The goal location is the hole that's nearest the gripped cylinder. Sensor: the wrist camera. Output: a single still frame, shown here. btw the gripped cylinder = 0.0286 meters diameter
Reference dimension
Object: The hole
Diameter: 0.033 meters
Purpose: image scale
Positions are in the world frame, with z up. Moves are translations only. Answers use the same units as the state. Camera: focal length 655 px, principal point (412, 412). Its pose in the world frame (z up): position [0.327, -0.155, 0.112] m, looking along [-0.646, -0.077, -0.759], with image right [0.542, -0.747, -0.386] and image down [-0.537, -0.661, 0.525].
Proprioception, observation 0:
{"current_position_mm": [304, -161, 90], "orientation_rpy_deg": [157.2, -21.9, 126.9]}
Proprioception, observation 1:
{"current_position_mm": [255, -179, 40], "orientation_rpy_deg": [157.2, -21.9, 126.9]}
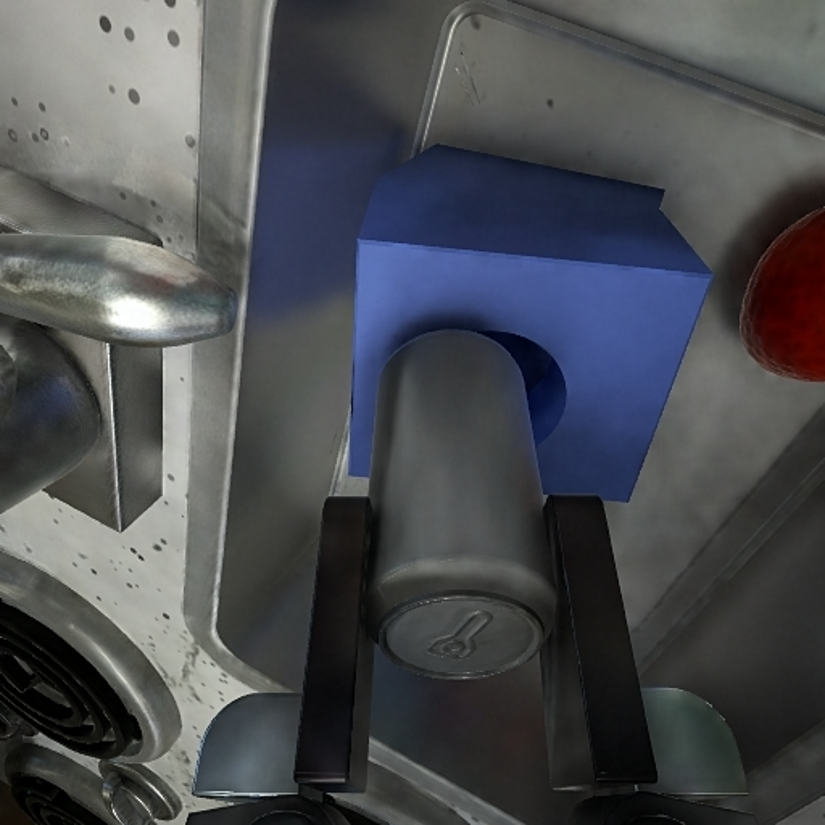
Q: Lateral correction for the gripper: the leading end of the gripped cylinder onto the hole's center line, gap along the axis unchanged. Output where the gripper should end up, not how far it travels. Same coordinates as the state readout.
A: [254, -189, 37]
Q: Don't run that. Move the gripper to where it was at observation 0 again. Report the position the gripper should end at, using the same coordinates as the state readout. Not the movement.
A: [304, -161, 90]
